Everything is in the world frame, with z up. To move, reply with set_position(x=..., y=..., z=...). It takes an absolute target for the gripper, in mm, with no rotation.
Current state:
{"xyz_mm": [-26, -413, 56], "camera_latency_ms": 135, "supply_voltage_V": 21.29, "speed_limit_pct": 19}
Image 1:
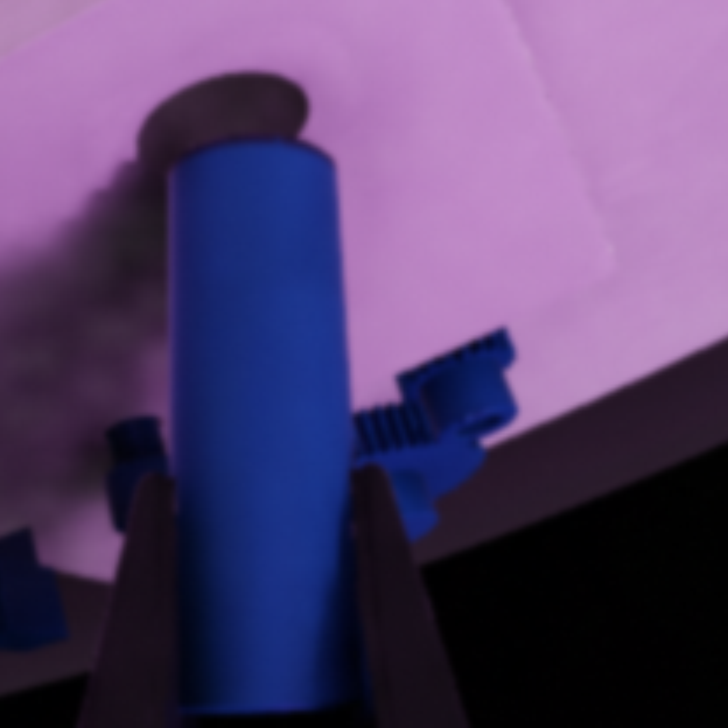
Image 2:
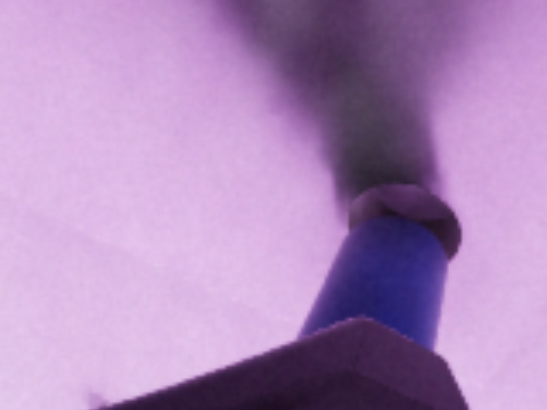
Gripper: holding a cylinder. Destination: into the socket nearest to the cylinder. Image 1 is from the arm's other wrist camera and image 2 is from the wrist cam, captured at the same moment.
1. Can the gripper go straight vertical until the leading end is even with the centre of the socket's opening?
set_position(x=-26, y=-413, z=50)
